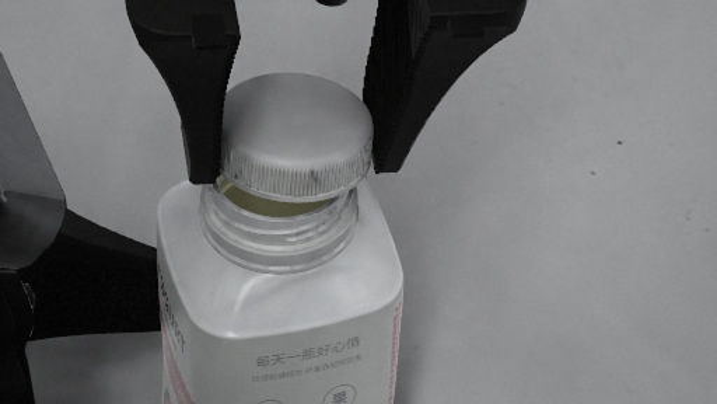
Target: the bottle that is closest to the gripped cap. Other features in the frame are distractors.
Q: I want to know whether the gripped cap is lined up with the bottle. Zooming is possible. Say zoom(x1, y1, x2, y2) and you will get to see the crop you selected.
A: zoom(150, 0, 460, 310)
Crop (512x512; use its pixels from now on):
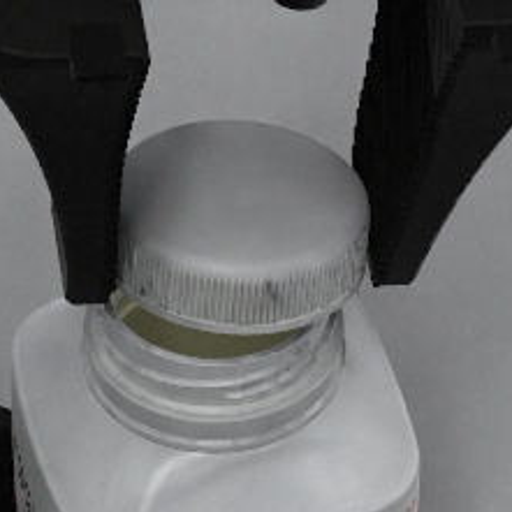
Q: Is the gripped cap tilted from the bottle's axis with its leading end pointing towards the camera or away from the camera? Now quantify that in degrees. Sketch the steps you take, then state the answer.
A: If it were straight, the gripped cap would be seen about 44° from end-on
It's seen about 53° from end-on
Its back end leans 53 - 44 = 9° away from the camera, so its leading end points towards the camera
So: Towards, 9°
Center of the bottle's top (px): (214, 278)
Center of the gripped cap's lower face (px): (233, 253)
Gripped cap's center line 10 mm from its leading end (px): (238, 199)
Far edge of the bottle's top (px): (216, 194)
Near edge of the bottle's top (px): (213, 365)
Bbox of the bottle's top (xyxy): [96, 195, 333, 365]
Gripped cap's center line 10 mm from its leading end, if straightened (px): (234, 205)
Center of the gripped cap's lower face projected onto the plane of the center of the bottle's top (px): (233, 280)
